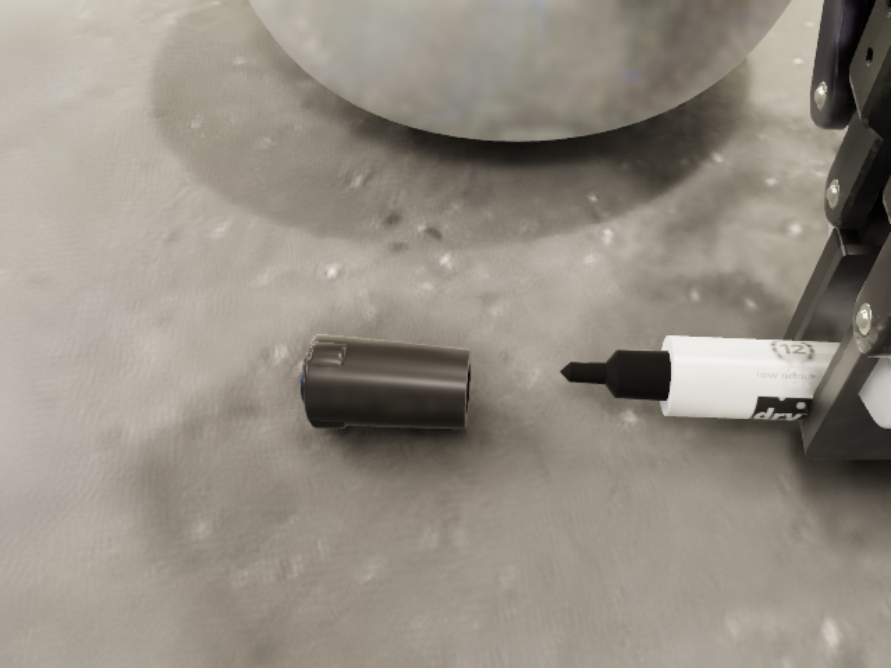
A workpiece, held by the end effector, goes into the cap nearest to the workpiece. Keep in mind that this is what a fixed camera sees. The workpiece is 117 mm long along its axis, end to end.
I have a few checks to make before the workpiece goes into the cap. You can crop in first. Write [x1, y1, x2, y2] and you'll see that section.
[430, 220, 800, 590]
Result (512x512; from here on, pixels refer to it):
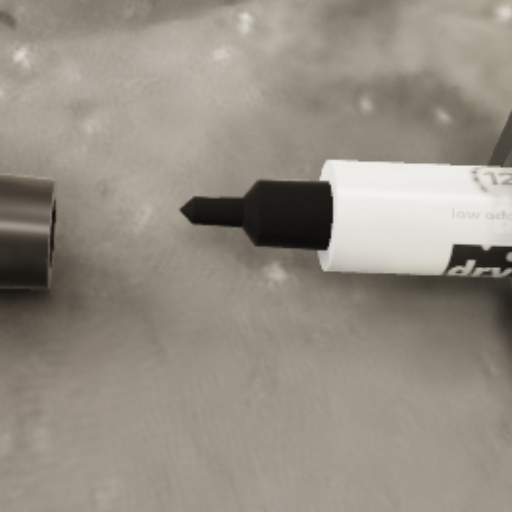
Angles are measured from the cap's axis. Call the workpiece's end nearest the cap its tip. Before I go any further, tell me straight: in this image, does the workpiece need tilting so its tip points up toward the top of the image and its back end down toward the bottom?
Yes
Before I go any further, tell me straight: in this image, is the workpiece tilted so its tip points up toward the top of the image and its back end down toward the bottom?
No
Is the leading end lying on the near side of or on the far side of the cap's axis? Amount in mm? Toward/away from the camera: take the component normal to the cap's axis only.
Hard to tell from this view: probably between 7 mm to the near side and 14 mm to the far side. A closer look or another angle would help.
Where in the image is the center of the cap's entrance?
(52,234)
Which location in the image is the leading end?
(178,209)
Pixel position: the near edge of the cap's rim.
(50,234)
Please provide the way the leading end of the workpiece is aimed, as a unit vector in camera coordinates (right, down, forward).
[-1.00, -0.04, 0.03]
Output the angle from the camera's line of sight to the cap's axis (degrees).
87°
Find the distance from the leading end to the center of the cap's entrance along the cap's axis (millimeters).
18 mm
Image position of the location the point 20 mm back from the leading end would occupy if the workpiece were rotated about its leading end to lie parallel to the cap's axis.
(320,218)
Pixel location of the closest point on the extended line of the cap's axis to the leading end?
(175,242)
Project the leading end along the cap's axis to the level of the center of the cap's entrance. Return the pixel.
(53,201)
